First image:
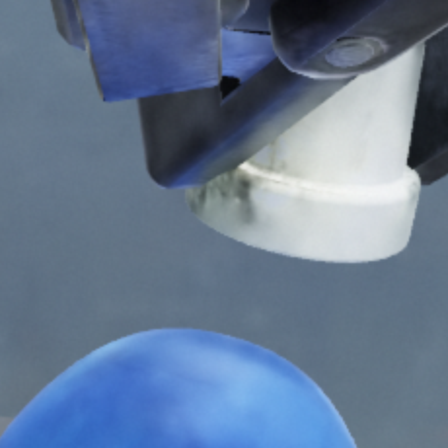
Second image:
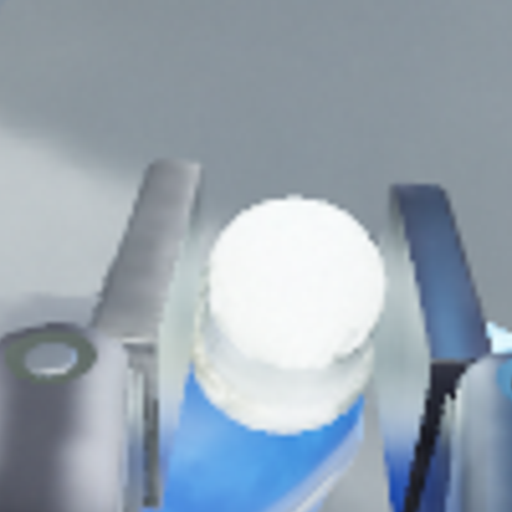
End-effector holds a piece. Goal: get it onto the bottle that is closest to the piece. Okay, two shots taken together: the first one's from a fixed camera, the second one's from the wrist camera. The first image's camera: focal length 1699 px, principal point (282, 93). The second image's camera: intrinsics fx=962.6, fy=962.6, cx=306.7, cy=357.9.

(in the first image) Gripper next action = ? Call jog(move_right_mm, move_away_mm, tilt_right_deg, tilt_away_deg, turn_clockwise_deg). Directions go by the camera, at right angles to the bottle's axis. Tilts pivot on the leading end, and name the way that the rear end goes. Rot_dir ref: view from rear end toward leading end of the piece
jog(-7.5, -9.0, 0, 5, 0)
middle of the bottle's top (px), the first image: (201, 346)
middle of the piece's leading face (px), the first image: (296, 218)
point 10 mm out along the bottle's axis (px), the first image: (218, 258)
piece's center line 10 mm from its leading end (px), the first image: (313, 133)
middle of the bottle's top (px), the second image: (195, 385)
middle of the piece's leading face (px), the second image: (283, 337)
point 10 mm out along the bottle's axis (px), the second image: (196, 365)
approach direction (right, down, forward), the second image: [-0.12, 0.29, 0.95]
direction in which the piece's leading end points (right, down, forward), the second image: [-0.08, 0.22, 0.97]
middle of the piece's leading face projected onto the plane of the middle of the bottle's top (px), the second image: (274, 366)
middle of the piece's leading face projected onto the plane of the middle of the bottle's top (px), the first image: (273, 333)
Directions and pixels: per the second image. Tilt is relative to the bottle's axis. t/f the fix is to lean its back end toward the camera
false
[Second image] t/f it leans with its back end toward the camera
true
